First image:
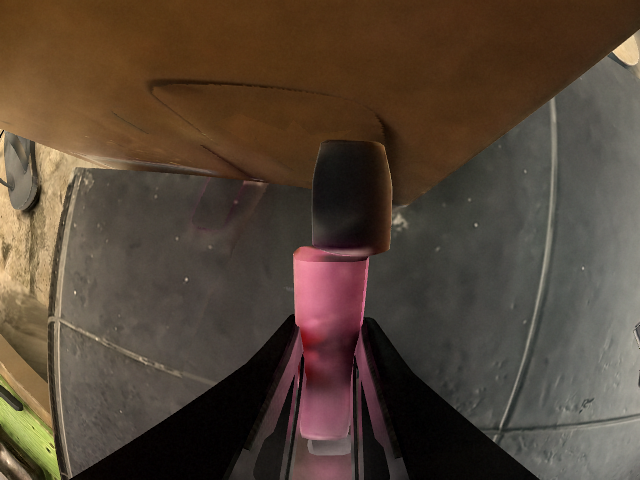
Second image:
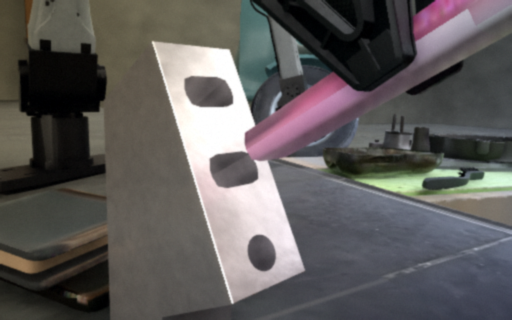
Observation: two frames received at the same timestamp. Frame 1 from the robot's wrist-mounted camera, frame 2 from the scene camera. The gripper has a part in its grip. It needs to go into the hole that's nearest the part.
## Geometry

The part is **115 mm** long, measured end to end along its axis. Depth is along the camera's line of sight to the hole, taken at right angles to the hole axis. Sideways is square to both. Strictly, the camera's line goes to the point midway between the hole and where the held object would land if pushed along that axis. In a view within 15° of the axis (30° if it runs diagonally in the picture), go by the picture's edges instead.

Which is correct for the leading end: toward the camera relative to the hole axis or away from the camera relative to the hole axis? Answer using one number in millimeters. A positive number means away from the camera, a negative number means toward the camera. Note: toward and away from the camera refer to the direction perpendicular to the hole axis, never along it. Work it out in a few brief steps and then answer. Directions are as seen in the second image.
The second image: leading end at (268, 143), hole at (234, 169)
The first image: leading end at (324, 430), hole at (330, 444)
Let g be the gap along the axis, d the offset away from the second image's camera, and s the offset downward in the second image
s ≈ -1.8 mm
In the second image it looks 13.9 mm out along the axis: 0.68 g + 0.74 d + 0.01 s = 13.9
In the first image it looks -2.2 mm across the axis (right is positive): -0.98 d - 0.21 s = -2.2
Solving: g = 17.6 mm, d = 2.6 mm
Answer: 2.6
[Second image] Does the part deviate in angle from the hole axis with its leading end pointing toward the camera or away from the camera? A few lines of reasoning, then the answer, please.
If it were straight, the part would be seen about 48° from end-on
It's seen about 44° from end-on
Its tail end leans 48 - 44 = 4° toward the camera, so its leading end points away from the camera
Answer: away
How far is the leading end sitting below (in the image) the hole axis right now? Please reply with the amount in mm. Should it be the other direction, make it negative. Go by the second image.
-1.8
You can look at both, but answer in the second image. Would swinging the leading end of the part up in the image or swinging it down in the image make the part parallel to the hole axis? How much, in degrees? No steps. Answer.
0 degrees
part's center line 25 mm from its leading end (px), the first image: (325, 396)
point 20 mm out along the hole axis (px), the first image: (328, 423)
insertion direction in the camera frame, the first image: [0.06, 0.90, 0.42]
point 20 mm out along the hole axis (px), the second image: (270, 148)
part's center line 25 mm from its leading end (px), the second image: (320, 113)
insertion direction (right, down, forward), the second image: [-0.62, 0.35, 0.70]
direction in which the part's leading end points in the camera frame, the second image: [-0.58, 0.33, 0.75]
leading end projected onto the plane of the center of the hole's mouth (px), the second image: (236, 162)
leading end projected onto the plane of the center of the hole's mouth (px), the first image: (326, 448)
